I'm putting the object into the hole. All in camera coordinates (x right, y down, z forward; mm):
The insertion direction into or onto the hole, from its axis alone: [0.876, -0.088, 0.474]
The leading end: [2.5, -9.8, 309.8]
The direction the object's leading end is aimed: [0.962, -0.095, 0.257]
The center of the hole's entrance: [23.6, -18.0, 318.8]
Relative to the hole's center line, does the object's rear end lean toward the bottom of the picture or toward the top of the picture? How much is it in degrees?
Down, 1°

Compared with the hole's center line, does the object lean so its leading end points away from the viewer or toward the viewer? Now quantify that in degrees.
Toward, 13°

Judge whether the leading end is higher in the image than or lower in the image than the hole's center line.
Lower

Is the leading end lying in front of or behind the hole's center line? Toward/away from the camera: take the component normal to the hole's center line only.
Behind
